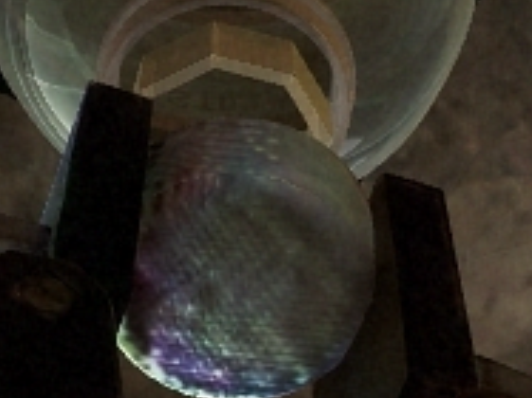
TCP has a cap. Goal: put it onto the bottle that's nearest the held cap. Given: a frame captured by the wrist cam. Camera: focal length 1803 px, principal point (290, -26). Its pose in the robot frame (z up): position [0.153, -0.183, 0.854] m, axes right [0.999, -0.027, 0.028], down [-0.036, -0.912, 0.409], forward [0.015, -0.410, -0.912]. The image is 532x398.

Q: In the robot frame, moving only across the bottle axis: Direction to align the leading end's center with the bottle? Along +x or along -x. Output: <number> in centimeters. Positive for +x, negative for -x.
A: -0.10
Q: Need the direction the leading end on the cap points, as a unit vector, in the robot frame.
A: [0.02, 0.01, -1.00]
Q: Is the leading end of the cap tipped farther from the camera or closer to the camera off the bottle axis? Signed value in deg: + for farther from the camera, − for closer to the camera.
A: 0
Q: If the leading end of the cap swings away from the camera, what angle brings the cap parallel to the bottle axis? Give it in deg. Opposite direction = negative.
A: 0
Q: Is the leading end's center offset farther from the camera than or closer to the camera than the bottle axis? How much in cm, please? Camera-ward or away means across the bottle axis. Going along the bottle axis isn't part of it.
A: 0.66 cm farther
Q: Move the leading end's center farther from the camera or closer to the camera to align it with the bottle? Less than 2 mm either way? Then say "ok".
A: Closer
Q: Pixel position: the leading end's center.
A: (237, 234)
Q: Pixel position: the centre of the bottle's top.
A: (225, 150)
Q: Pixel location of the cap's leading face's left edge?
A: (102, 232)
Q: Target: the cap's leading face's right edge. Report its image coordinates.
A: (373, 235)
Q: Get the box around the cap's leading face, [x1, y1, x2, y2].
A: [102, 115, 372, 345]
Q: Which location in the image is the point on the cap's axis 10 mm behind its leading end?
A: (236, 292)
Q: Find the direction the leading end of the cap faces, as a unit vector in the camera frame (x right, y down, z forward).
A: [-0.01, -0.42, 0.91]
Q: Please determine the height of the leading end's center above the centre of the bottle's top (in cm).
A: 0.51
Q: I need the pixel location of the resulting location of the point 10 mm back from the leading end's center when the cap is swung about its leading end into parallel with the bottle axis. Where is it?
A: (238, 291)
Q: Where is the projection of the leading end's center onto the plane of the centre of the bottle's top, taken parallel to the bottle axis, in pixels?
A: (237, 207)
